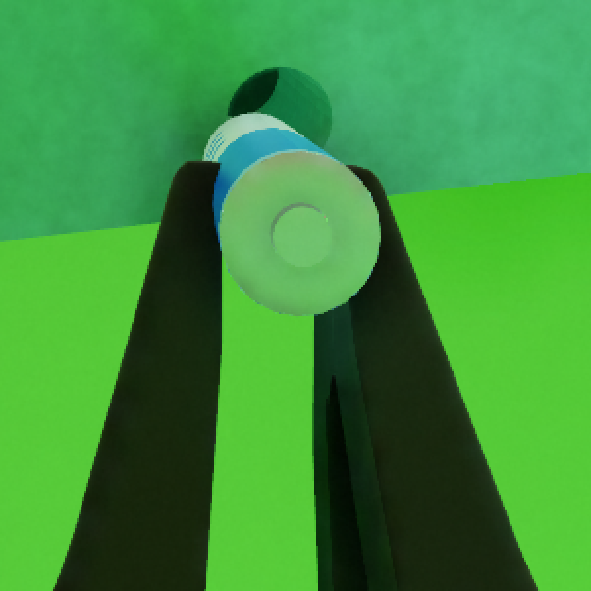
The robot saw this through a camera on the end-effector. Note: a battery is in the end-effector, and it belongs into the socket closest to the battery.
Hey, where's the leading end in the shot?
[253, 164]

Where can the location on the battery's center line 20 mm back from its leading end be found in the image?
[269, 188]

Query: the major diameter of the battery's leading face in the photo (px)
104

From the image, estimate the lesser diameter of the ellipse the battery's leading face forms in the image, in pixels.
102

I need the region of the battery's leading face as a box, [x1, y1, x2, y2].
[202, 112, 305, 216]

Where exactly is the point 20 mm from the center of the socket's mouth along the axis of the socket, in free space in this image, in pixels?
[327, 170]

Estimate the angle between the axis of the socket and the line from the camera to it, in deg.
17

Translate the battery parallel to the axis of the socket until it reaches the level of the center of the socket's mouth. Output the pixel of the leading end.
[250, 160]

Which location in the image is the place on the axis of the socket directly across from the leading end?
[283, 123]

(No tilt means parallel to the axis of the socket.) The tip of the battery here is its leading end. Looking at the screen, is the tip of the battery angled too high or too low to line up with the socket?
Too low

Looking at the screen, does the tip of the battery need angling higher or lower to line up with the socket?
Higher

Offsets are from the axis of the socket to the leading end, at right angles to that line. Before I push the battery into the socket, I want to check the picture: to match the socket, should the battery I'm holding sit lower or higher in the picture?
higher

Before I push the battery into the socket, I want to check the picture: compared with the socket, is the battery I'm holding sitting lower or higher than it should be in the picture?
lower

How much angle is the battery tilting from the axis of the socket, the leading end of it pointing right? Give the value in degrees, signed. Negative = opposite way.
7

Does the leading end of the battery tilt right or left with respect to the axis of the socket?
Right
